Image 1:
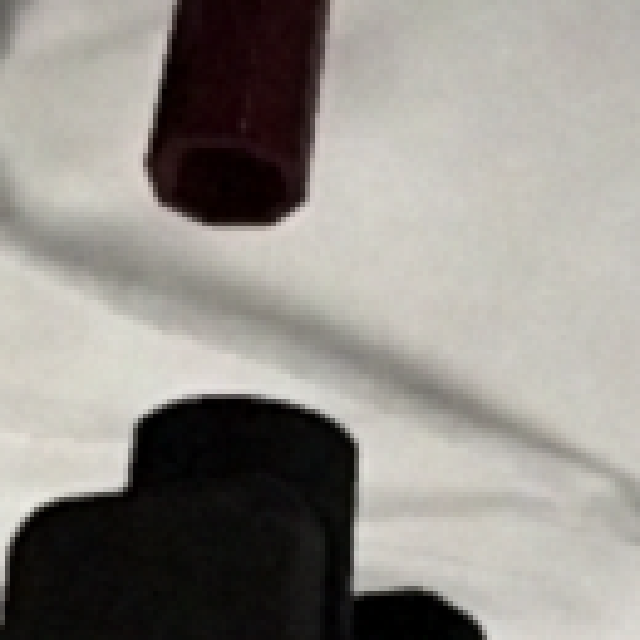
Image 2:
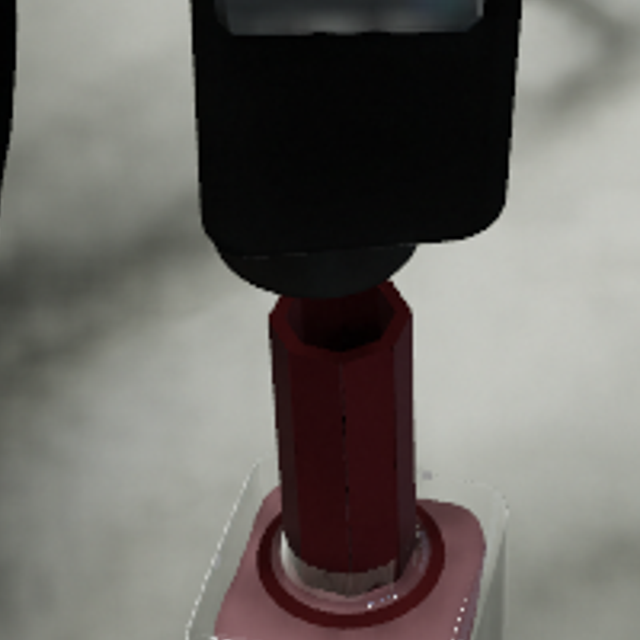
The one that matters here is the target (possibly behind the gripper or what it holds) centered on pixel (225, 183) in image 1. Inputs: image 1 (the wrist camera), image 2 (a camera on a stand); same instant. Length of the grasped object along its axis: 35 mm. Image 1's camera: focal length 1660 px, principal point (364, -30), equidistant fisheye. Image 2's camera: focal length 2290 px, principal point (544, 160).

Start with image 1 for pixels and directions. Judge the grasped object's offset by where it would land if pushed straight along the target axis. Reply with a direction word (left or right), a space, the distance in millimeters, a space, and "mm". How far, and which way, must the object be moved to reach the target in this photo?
left 4 mm

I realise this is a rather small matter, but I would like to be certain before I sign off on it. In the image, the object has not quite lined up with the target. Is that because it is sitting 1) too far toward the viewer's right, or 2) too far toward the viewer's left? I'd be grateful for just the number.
1

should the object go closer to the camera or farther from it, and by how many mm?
closer to the camera, 8 mm

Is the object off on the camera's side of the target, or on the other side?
the other side
